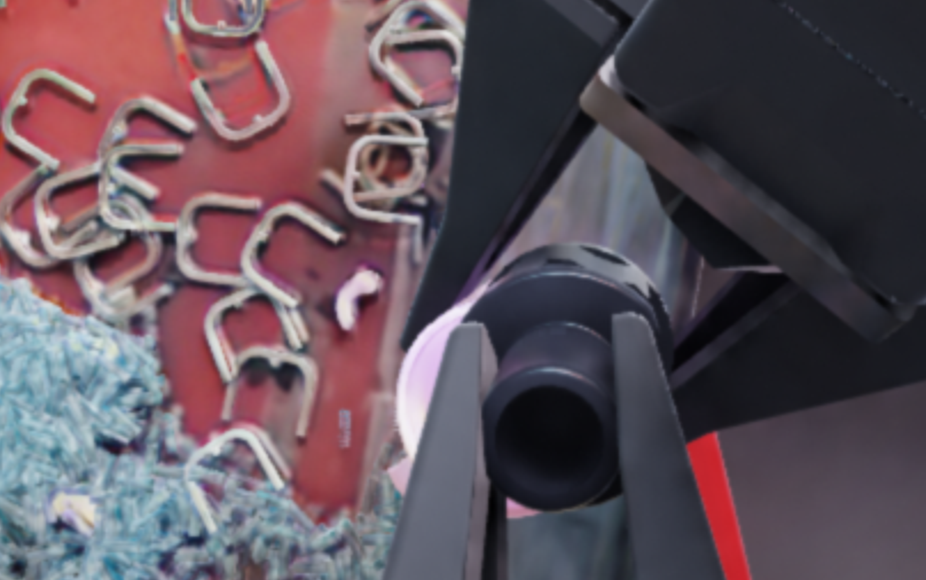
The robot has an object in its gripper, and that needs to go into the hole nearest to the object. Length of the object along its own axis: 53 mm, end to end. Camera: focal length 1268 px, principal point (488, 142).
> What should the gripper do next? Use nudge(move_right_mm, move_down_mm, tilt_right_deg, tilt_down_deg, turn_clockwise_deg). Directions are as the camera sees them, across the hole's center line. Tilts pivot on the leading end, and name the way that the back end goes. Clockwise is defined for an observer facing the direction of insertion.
nudge(-9.7, 9.9, 0, -3, 0)

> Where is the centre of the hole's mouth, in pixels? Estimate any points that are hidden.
(503, 407)

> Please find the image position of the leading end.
(571, 341)

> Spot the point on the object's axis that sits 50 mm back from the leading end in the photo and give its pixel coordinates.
(550, 432)

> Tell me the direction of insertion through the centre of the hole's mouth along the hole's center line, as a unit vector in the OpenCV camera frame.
[0.11, 0.03, 0.99]

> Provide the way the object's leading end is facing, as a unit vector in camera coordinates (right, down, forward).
[0.11, -0.02, 0.99]

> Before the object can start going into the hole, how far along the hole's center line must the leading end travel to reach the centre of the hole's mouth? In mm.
Unclear from nearly end-on: roughly 0 to 12 mm. A look from the side would help.

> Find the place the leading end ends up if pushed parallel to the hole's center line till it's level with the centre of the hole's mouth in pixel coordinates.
(572, 337)
